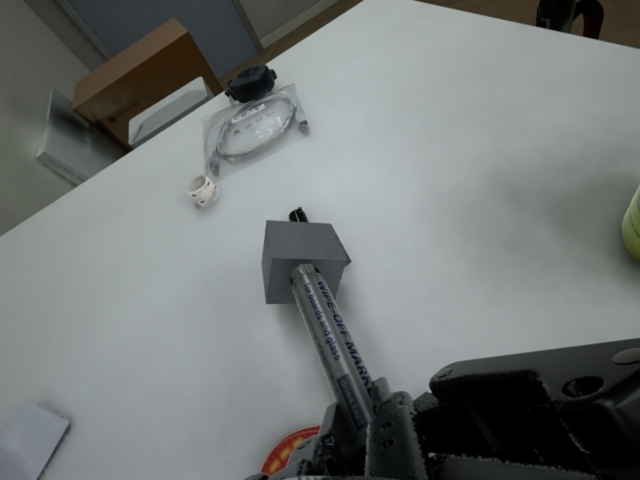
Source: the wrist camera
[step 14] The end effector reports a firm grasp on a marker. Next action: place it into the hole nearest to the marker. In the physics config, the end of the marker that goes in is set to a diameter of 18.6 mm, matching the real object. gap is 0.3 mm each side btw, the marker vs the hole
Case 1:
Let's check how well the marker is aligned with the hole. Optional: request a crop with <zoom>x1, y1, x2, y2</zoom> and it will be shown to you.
<zoom>220, 200, 410, 390</zoom>
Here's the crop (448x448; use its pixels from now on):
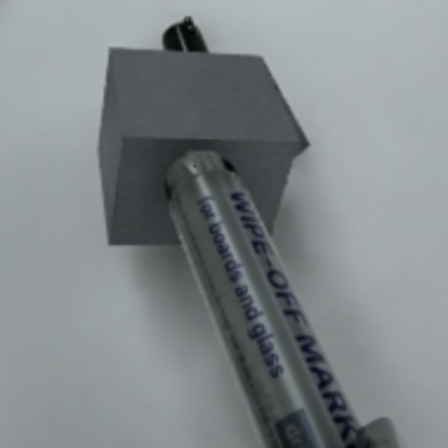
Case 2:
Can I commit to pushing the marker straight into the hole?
Not yet. Swing the marker's tail end 7° left and 12° to the near side, pivoting on its leading end. Move the marker 1.4 mm right and 12.9 mm to the far side. Then slide it straight in.
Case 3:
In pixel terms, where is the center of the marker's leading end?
[187, 152]
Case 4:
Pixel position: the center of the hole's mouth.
[201, 184]
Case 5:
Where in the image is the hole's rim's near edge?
[194, 157]
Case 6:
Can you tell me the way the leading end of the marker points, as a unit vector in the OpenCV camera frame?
[-0.35, -0.67, 0.65]
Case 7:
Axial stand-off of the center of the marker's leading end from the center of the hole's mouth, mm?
1.5 mm
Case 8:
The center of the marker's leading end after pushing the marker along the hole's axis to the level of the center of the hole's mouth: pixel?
[186, 148]
